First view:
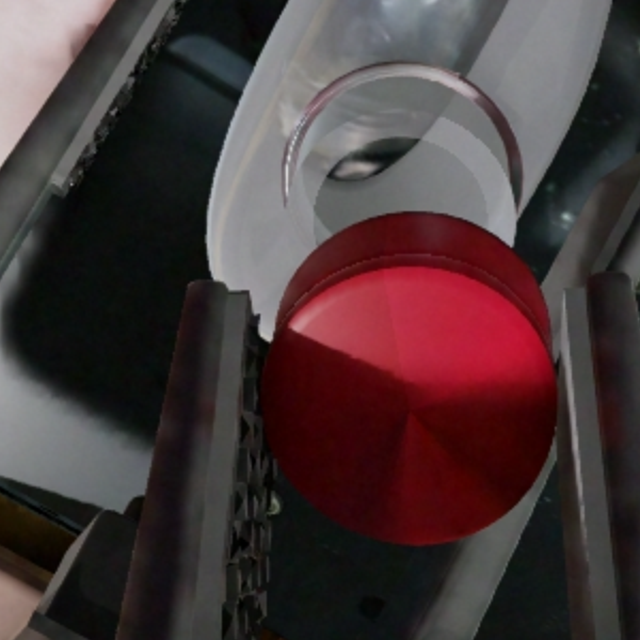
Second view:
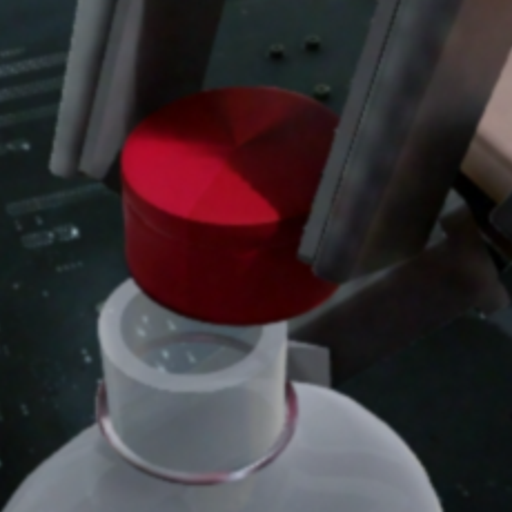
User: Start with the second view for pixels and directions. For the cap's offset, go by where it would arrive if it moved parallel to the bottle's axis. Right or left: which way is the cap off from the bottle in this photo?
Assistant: It's off to the right.
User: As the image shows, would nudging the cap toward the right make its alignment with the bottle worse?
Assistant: Yes
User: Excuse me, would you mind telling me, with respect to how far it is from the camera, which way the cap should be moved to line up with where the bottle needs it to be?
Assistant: Nearer the camera
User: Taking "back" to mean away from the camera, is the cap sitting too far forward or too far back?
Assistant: too far back
